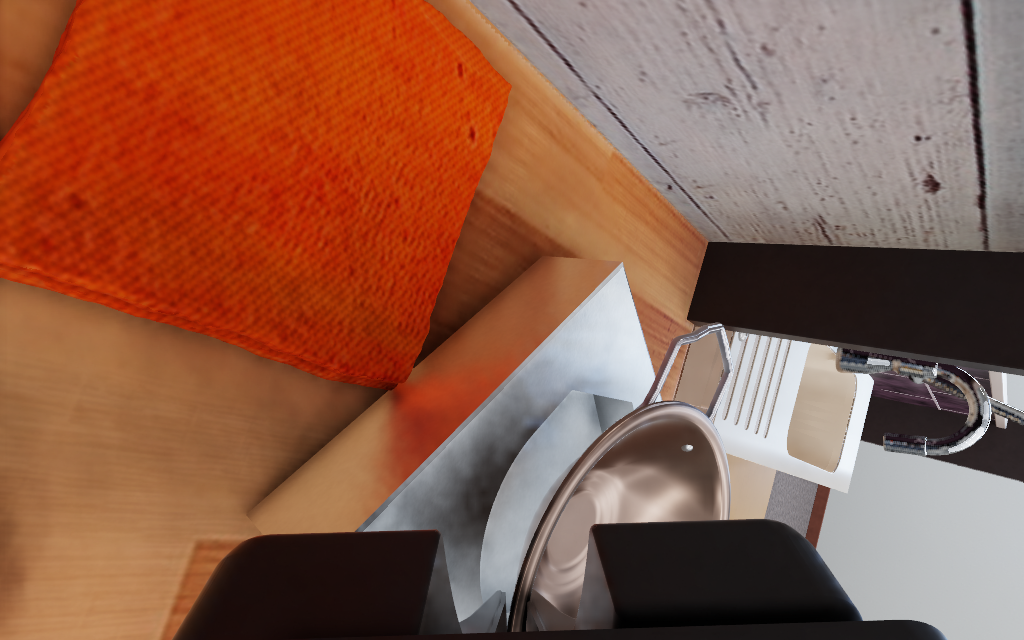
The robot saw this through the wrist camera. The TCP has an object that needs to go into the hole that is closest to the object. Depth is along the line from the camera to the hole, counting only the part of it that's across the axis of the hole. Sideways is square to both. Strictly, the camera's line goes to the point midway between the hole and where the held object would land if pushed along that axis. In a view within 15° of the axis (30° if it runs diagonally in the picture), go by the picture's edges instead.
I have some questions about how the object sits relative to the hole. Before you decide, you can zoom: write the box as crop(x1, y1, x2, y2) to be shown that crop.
crop(310, 200, 750, 640)
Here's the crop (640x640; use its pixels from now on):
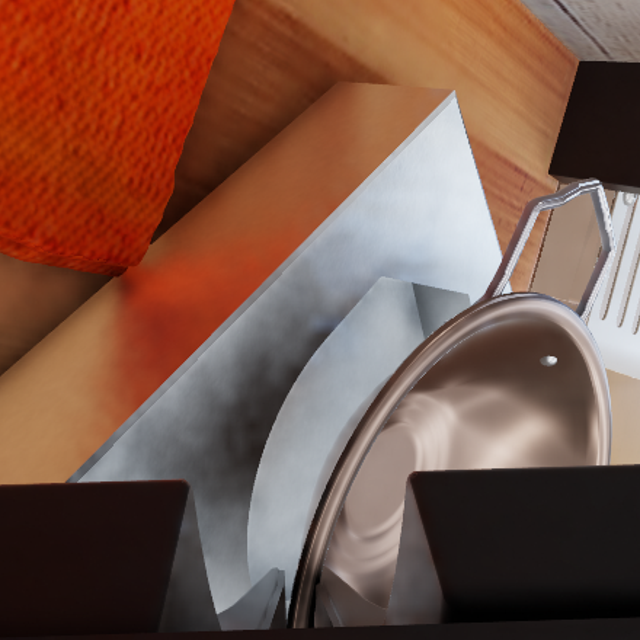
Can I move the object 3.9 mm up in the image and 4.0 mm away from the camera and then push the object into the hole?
No. Swing the object's tail end 4° away from the camera, pivoting on its leading end. Then make that move, and push it straight in.
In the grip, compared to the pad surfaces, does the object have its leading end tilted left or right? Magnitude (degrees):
left, 39°
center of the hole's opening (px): (382, 462)
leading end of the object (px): (378, 479)
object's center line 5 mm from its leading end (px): (394, 488)
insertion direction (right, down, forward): [-0.69, -0.14, 0.71]
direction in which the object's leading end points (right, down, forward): [-0.64, -0.12, 0.75]
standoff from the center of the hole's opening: 3.4 mm
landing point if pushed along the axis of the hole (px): (367, 473)
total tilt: 4°
